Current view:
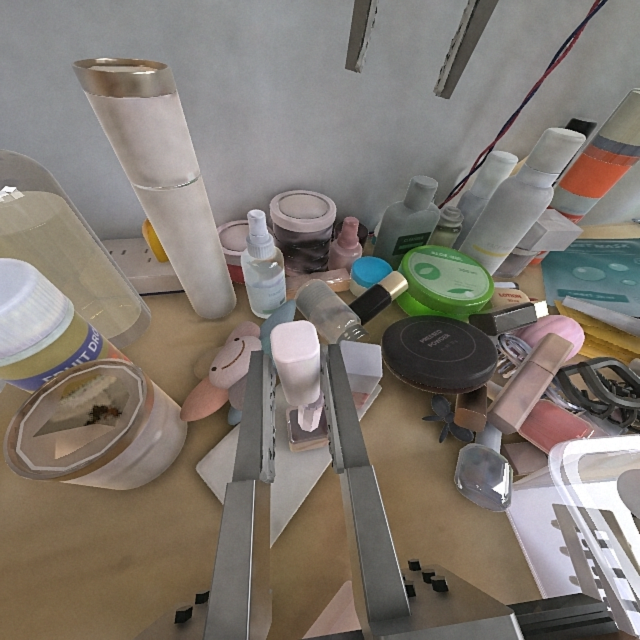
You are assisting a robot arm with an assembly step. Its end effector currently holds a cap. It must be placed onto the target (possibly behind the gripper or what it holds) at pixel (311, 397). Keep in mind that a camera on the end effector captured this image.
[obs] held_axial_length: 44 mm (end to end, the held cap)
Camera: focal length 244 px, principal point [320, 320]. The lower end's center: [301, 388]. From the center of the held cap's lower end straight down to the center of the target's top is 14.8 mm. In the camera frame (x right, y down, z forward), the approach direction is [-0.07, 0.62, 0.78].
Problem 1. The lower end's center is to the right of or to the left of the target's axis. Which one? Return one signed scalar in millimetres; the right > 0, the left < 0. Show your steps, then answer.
Lower end at [301, 388], target at [311, 397]
Gap along the axis ≈ 14.8 mm
Pushed straight on, it lands at [301, 399]
Its miss has a component of 10.1 px to the left
Scale that way ≈ 1.89 px/mm
Offset = 10.1 / 1.89 = 5.3 mm
Final answer: -5.3
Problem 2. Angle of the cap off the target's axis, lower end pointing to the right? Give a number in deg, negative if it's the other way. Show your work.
Lower end at [301, 388]
30 mm back along its center line: [297, 358]
If it were straight, that would be at [302, 357]
The difference has a component of 5.4 px to the left
At about 2.61 px/mm, that's 5.4 / 2.61 = 2.1 mm
Its top leans asin(2.1 / 30) = 4° that way, so its lower end points to the right
Final answer: +4
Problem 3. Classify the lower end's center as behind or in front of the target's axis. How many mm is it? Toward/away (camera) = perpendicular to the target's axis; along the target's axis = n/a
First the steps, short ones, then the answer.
Lower end at [301, 388], target at [311, 397]
Gap along the axis ≈ 14.8 mm
Pushed straight on, it lands at [301, 399]
Its miss has a component of 2.6 px toward the viewer
Scale that way ≈ 1.86 px/mm
Offset = 2.6 / 1.86 = 1.4 mm
Final answer: 1.4 mm in front
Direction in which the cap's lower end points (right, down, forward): [0.00, 0.61, 0.79]
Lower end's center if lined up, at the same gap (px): [313, 386]
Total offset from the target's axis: 5.5 mm
